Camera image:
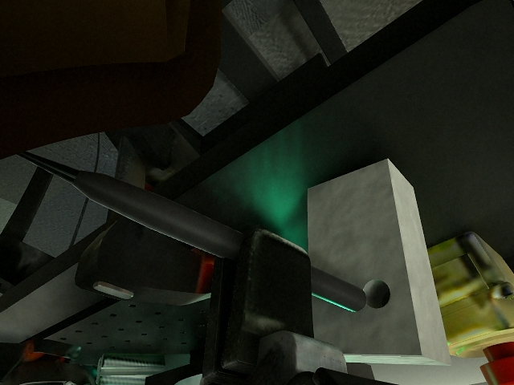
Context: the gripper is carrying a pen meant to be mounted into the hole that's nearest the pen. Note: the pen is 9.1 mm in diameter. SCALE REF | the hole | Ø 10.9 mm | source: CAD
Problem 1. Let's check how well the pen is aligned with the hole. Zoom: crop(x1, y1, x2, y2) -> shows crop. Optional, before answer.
crop(290, 240, 420, 370)
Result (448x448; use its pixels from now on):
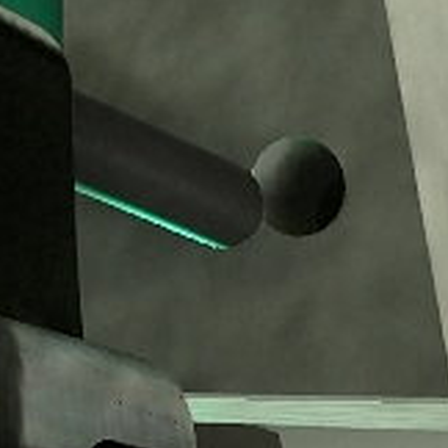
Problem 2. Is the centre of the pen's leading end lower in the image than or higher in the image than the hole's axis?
lower
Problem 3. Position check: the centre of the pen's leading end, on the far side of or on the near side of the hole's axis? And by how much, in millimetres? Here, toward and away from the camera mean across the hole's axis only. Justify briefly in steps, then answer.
Leading end at (239, 210), hole at (296, 185)
Gap along the axis ≈ 5.1 mm
Pushed straight in, it lands at (260, 220)
Its miss has a component of 20.0 px to the far side
Scale that way ≈ 8.74 px/mm
Offset = 20.0 / 8.74 = 2.3 mm
Answer: 2.3 mm to the far side
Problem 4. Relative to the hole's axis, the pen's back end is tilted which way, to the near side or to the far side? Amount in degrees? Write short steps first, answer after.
Leading end at (239, 210)
20 mm back along its center line: (108, 153)
If it were straight, that would be at (141, 166)
The difference has a component of 38.5 px to the far side
At about 8.6 px/mm, that's 38.5 / 8.6 = 4.5 mm
Its back end leans asin(4.5 / 20) = 13° that way, so its leading end points to the near side
Answer: 13° to the far side
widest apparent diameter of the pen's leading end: 80 px
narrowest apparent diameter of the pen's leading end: 62 px
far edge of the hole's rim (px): (253, 165)
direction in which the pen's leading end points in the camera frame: [0.80, 0.43, 0.40]
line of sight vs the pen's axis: 42°
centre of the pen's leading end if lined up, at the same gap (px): (275, 174)
